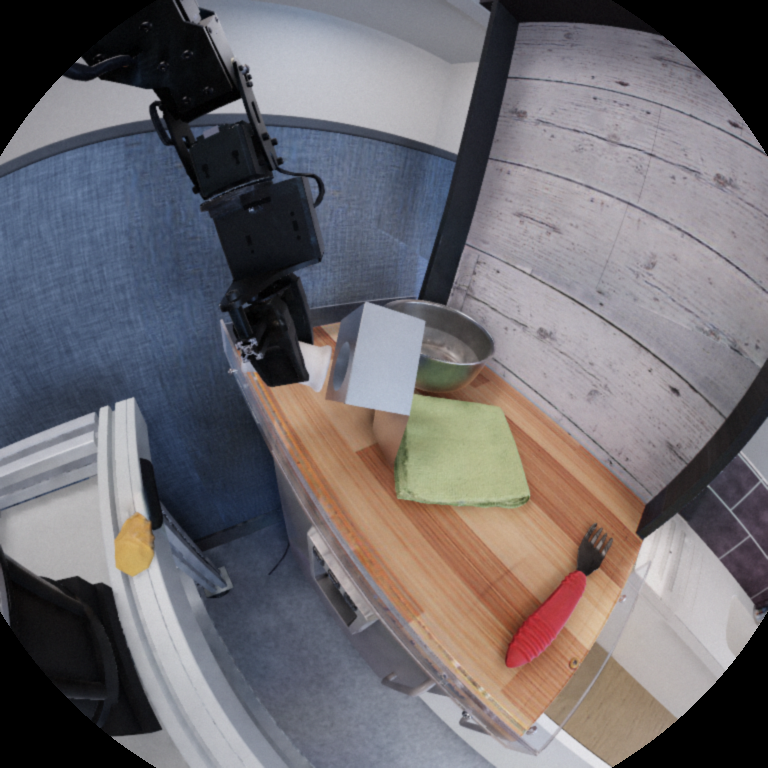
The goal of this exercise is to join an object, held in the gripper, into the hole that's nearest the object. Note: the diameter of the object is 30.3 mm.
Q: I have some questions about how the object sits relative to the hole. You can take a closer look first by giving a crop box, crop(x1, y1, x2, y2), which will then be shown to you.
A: crop(260, 310, 370, 420)
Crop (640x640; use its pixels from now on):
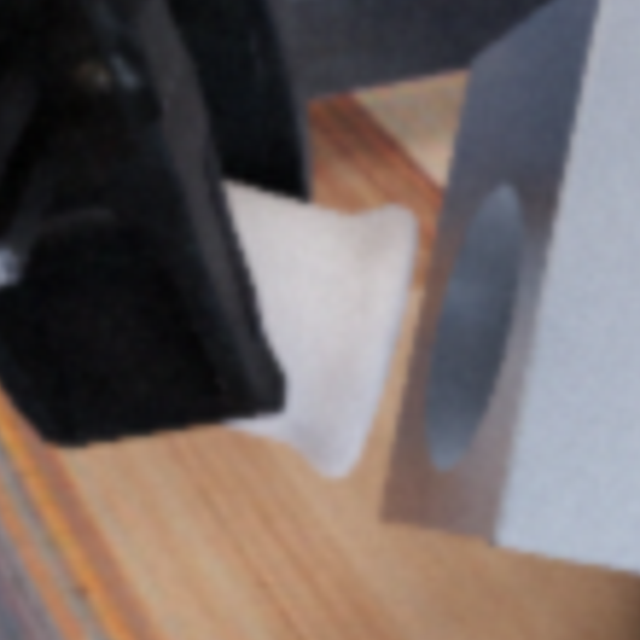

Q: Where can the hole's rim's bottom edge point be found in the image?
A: (439, 469)

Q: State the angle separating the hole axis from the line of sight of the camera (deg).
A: 76

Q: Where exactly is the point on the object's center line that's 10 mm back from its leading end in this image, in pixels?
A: (291, 321)

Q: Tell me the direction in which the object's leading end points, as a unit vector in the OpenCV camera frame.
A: [0.92, 0.25, 0.31]

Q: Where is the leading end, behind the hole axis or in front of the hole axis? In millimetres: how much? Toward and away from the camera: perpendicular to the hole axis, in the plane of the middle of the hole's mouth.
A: Unclear from this view: somewhere between 1.0 mm behind and 12.0 mm behind. A closer look or another angle would help.

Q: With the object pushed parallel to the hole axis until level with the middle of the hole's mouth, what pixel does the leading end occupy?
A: (450, 361)

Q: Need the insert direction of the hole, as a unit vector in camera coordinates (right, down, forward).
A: [0.90, 0.20, 0.39]

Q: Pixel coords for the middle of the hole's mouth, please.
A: (470, 326)

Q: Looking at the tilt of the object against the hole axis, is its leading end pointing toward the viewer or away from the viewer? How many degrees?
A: 5° toward

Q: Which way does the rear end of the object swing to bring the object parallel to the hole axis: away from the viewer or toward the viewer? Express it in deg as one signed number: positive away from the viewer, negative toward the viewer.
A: -5

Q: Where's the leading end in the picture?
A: (379, 345)

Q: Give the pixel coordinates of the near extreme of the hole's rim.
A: (509, 333)

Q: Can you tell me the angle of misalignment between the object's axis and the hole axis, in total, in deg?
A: 6
